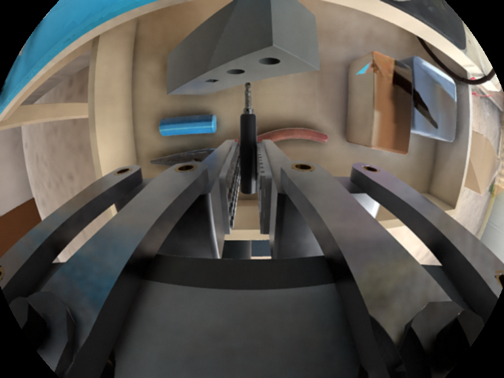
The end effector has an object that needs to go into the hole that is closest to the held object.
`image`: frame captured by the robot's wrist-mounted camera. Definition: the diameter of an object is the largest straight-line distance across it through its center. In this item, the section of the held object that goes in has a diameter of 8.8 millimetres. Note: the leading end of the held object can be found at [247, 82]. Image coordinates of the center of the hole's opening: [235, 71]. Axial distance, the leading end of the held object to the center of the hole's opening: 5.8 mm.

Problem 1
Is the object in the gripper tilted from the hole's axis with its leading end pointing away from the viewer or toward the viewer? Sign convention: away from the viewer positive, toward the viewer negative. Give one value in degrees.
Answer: -4
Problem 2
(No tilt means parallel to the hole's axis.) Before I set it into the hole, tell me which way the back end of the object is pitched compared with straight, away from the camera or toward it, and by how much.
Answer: Away from the camera by 4°
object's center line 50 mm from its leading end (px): [248, 172]
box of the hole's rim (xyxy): [226, 69, 244, 74]
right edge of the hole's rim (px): [244, 71]
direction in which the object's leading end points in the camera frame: [-0.01, -0.92, -0.40]
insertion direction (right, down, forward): [-0.01, -0.94, -0.33]
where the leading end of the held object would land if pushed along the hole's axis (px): [247, 72]
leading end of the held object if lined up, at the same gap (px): [235, 82]
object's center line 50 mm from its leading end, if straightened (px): [249, 174]
